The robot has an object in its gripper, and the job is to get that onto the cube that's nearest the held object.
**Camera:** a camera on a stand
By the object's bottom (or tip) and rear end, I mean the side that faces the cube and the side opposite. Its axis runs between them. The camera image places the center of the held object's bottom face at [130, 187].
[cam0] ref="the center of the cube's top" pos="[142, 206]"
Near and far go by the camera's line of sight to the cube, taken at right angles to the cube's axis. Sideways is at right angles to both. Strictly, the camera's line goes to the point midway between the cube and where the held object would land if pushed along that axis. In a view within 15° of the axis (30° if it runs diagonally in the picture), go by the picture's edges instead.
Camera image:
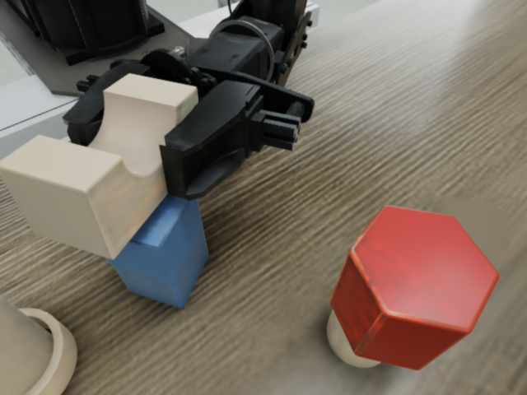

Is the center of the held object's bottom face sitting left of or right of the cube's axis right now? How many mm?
Left, 1.5 mm
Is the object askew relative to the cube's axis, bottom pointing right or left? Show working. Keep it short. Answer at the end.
Bottom at [130, 187]
20 mm back along its center line: [117, 142]
If it were straight, that would be at [113, 147]
The difference has a component of 5.9 px right
At about 3.22 px/mm, that's 5.9 / 3.22 = 1.8 mm
Its rear end leans asin(1.8 / 20) = 5° that way, so its bottom points left
So: Left
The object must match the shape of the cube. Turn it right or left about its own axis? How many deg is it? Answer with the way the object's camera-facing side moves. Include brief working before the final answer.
Across its bottom, its midline runs from [96, 178] to [165, 197]
Matched to the cube, that would run from [95, 178] to [165, 196]
So it's rolled about 1° left
So: Right, 1°
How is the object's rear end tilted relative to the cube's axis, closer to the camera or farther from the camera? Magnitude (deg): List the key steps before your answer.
If it were straight, the object would be seen about 44° from end-on
It's seen about 51° from end-on
Its rear end leans 51 - 44 = 7° farther from the camera, so its bottom points closer to the camera
So: Farther, 7°
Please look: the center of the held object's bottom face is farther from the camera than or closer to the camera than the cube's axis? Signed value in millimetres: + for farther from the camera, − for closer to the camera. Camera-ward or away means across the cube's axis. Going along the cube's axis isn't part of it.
5.7
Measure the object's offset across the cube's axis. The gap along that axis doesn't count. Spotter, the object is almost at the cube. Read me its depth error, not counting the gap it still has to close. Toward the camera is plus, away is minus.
-5.7 mm
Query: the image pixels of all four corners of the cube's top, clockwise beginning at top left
[128, 169], [196, 187], [159, 251], [83, 227]
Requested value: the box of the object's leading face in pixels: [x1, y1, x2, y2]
[34, 136, 202, 261]
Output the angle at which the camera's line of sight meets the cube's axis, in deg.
41°
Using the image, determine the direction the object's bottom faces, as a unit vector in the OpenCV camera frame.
[-0.04, 0.73, 0.68]
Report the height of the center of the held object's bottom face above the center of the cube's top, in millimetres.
5.9 mm
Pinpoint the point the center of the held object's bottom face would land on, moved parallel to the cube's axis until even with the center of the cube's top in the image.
[134, 197]
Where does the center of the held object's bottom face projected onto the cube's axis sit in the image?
[138, 196]
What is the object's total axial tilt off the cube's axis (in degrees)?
9°
